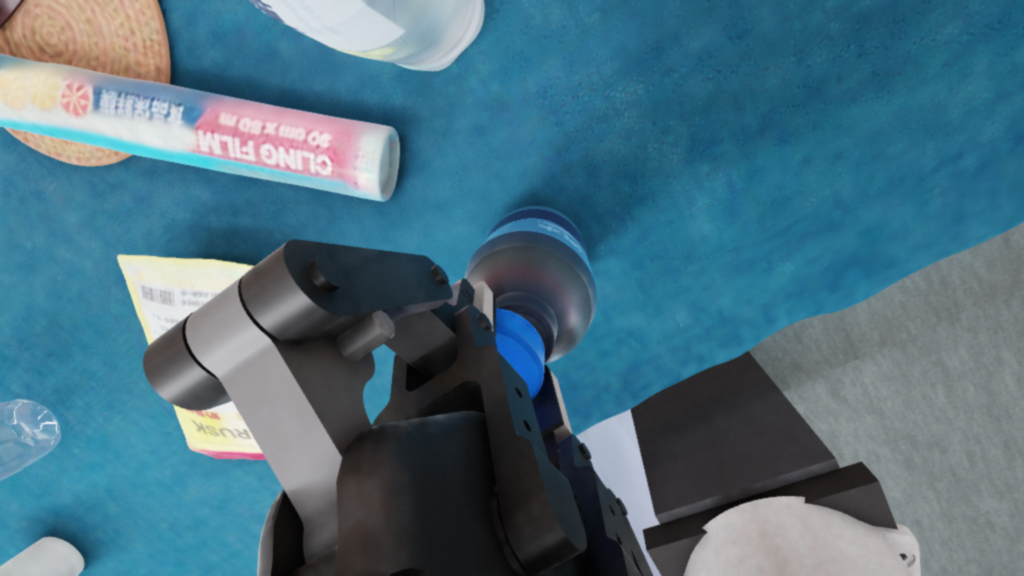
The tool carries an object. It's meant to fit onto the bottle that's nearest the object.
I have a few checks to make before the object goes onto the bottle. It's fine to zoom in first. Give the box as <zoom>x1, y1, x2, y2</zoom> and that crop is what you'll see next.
<zoom>410, 240, 600, 430</zoom>
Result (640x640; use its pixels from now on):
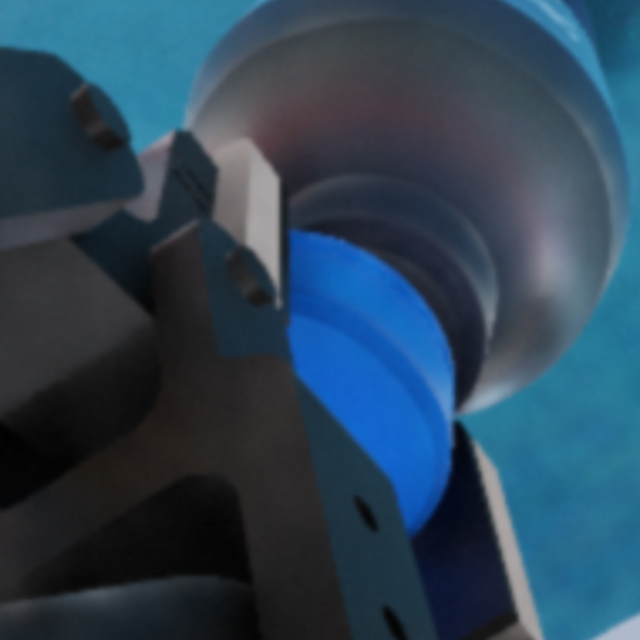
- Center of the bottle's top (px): (358, 344)
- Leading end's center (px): (297, 371)
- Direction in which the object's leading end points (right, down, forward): [0.05, -0.40, 0.91]
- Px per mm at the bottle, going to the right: 9.3
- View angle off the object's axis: 31.9 deg
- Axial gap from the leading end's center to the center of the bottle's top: 3.7 mm
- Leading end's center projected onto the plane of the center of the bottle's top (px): (302, 355)
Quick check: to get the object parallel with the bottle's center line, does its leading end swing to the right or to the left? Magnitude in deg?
4.2 deg right
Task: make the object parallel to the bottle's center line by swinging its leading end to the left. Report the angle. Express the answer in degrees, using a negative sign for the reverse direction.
-4.2
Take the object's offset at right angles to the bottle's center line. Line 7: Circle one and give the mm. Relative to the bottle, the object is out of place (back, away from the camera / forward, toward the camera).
Back, away from the camera, 3.0 mm
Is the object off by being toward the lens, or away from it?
Away from the lens, 3.0 mm.
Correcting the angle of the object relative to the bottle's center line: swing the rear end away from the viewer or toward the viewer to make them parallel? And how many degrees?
3.3 deg toward
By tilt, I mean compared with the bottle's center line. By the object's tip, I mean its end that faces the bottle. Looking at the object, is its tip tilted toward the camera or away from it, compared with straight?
toward
